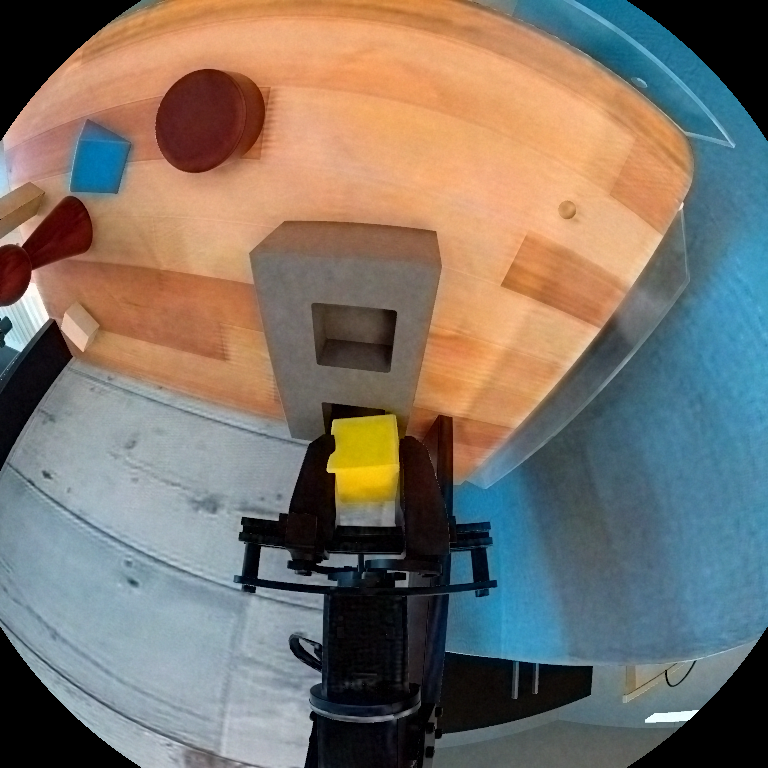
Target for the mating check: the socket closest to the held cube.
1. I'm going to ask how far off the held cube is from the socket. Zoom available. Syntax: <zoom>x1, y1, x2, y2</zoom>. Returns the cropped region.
<zoom>280, 360, 440, 520</zoom>
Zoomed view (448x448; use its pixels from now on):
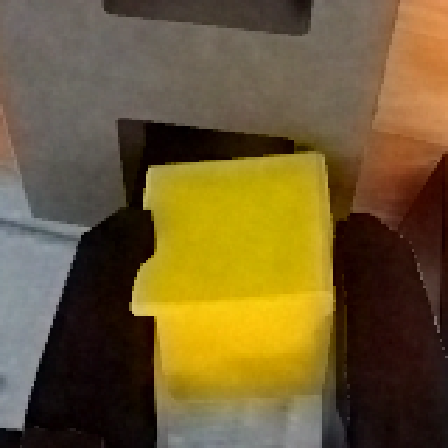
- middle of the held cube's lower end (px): (246, 213)
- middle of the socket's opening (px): (205, 181)
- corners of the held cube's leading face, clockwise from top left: (146, 163), (323, 147), (336, 257), (181, 269)
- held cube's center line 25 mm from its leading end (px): (244, 339)
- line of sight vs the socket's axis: 55°
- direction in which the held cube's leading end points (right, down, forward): [-0.02, -0.64, 0.77]
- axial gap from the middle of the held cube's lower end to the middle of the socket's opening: 5.5 mm
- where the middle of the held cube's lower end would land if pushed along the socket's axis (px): (250, 187)

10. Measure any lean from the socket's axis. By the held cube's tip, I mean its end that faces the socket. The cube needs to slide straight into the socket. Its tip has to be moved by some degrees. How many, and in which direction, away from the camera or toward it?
8 degrees, toward the camera.

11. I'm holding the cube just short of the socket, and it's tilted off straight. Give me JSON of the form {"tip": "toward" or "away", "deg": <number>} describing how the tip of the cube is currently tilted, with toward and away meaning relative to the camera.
{"tip": "away", "deg": 8}

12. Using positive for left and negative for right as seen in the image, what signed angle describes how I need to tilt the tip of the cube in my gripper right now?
-5°

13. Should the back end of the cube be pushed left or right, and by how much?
Left, 5°

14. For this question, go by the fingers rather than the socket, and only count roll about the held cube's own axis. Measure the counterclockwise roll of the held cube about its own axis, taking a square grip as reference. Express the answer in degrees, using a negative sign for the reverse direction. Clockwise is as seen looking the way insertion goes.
9

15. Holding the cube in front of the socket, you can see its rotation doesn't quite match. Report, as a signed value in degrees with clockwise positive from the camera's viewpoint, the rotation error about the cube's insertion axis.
-11 degrees

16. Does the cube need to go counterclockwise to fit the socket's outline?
No
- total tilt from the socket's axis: 9°
